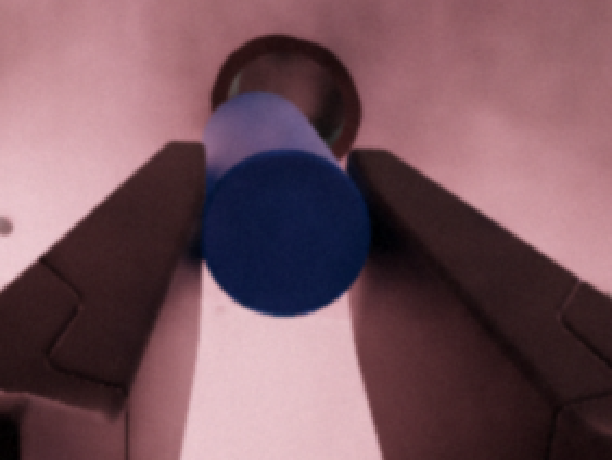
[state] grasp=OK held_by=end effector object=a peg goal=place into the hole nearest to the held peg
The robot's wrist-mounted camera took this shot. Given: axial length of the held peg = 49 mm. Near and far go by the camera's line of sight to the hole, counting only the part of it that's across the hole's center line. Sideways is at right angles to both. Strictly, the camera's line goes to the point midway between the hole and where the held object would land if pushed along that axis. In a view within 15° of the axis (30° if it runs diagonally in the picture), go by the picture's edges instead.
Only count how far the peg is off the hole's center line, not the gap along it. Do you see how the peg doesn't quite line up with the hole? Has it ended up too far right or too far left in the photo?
It's ended up too far left.
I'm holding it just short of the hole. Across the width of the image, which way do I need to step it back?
To the right.
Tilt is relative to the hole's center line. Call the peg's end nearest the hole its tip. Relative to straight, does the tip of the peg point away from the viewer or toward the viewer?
away
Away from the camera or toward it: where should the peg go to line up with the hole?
Toward it
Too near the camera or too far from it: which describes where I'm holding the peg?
Too far from it.
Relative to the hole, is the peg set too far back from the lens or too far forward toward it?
Too far back from the lens, 6 mm.
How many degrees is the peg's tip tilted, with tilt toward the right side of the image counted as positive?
-7°
